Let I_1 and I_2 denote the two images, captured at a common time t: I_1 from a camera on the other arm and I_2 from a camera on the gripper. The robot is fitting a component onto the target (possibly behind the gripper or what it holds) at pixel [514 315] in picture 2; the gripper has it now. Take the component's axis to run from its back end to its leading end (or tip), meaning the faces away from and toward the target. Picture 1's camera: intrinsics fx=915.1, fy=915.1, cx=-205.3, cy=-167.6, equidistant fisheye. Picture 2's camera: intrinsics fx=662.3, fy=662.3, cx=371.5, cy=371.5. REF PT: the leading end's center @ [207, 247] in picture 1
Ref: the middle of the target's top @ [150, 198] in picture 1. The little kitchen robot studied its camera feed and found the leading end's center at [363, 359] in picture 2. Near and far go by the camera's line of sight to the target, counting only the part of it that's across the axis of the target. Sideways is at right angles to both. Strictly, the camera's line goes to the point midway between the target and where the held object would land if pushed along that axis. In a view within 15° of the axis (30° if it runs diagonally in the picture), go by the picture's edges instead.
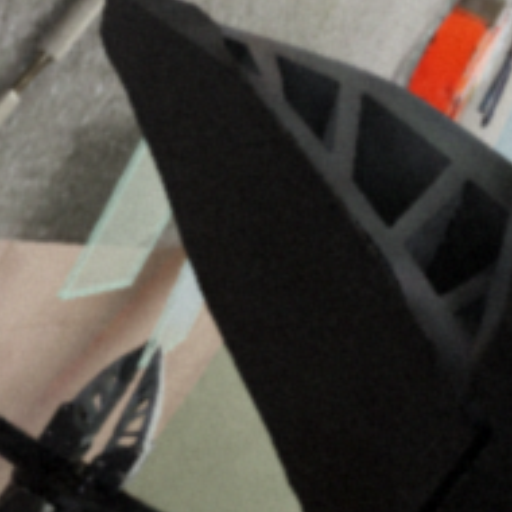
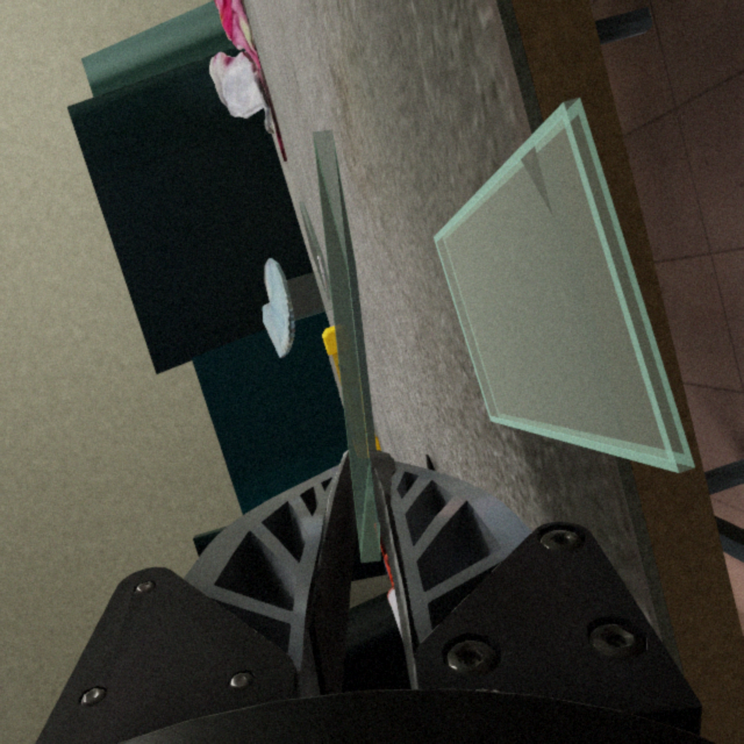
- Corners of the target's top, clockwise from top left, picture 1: [171, 90], [229, 98], [129, 288], [60, 300]
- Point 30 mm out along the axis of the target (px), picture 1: [183, 220]
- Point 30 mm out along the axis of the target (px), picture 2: [430, 341]
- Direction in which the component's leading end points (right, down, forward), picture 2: [0.99, -0.11, 0.00]
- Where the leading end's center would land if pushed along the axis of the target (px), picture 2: [520, 311]
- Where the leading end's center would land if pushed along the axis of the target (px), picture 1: [146, 206]

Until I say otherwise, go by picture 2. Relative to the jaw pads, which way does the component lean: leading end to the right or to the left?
Right

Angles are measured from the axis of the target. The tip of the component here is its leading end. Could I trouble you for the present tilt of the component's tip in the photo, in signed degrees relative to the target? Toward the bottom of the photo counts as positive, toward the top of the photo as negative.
+10.8°

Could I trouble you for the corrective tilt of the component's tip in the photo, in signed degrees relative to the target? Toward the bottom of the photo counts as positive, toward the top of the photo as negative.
-10.8°

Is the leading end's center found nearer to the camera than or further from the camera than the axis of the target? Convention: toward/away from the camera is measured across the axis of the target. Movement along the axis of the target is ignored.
Nearer

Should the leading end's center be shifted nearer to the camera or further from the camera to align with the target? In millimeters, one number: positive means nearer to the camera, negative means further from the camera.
-6.6

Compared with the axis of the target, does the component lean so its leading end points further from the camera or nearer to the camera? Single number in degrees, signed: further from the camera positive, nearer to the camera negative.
-5.8

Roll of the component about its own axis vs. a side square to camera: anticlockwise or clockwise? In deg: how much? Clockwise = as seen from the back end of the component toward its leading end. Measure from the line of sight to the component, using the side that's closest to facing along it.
Anticlockwise, 1.7°
